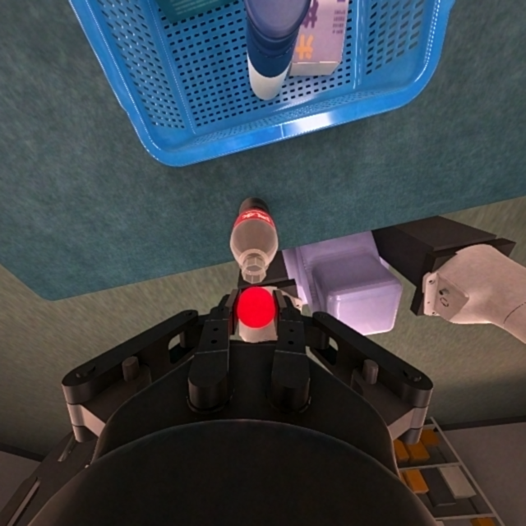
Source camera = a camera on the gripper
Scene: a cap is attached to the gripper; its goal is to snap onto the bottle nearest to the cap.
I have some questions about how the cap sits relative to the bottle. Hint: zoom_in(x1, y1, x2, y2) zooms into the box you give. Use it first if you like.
zoom_in(200, 240, 300, 340)
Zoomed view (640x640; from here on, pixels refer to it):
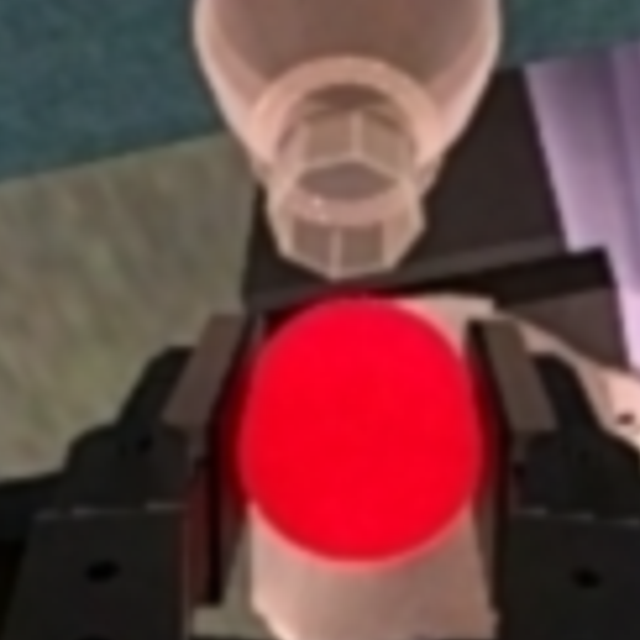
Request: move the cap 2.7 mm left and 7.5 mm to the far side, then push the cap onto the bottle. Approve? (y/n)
No. That move goes the wrong way. Tilt the cap's back end 16.9 deg to the far side, pivoting on its leading end. Move the cap 2.7 mm left and 7.5 mm to the near side. Then slide it straight on.
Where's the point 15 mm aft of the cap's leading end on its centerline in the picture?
(360, 455)
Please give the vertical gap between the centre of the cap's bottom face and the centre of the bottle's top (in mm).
30.6 mm
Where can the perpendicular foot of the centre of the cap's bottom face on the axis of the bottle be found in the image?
(341, 354)
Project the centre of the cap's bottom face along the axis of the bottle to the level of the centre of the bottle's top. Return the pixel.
(362, 257)
